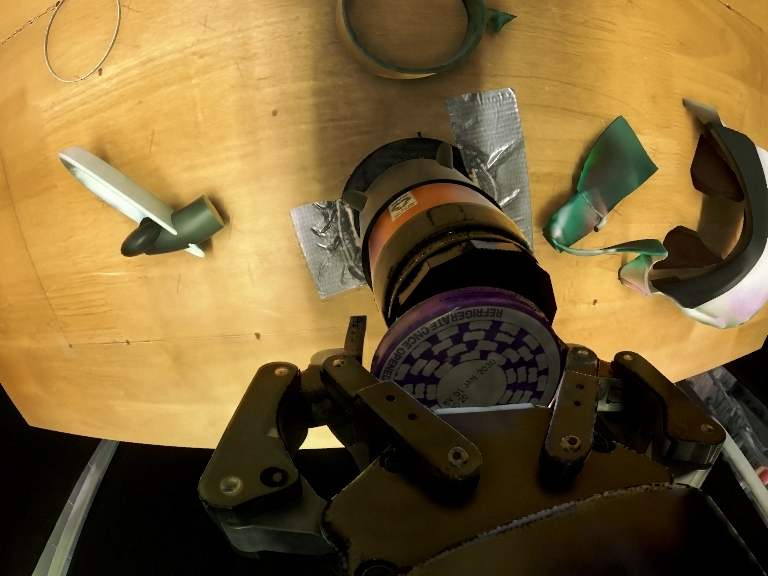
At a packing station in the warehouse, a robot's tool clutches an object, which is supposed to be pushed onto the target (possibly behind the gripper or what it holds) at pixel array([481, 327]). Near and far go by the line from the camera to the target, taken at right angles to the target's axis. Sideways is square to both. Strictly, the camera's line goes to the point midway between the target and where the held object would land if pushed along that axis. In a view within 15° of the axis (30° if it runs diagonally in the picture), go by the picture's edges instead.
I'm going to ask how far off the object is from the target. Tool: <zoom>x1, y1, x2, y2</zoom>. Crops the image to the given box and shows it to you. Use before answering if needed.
<zoom>310, 170, 610, 470</zoom>
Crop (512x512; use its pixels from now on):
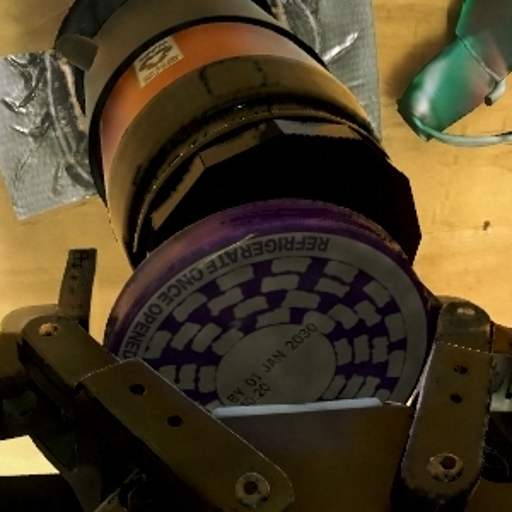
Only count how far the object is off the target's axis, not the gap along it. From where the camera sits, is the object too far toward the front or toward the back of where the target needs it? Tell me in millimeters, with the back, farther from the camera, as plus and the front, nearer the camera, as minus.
+9.6 mm
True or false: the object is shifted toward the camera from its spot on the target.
False
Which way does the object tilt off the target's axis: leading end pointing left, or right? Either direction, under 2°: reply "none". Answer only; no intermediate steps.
none
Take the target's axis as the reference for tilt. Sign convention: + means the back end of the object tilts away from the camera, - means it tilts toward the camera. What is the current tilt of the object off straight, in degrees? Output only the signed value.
-6
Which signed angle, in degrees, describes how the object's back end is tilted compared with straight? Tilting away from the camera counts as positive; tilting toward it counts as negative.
-6°
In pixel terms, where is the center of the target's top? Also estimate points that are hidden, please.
[291, 268]
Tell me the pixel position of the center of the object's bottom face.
[268, 349]
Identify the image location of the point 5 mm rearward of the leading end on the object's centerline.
[273, 364]
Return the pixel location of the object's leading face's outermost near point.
[203, 216]
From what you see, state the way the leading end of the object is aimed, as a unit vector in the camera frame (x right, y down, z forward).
[-0.02, -0.39, 0.92]
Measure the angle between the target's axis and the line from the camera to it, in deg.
39°
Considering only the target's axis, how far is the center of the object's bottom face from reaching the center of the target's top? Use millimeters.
9.0 mm
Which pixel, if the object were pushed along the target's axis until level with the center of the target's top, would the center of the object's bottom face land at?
[257, 322]
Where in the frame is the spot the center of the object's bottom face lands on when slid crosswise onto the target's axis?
[305, 294]
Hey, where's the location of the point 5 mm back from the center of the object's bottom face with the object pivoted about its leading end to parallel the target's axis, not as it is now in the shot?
[274, 366]
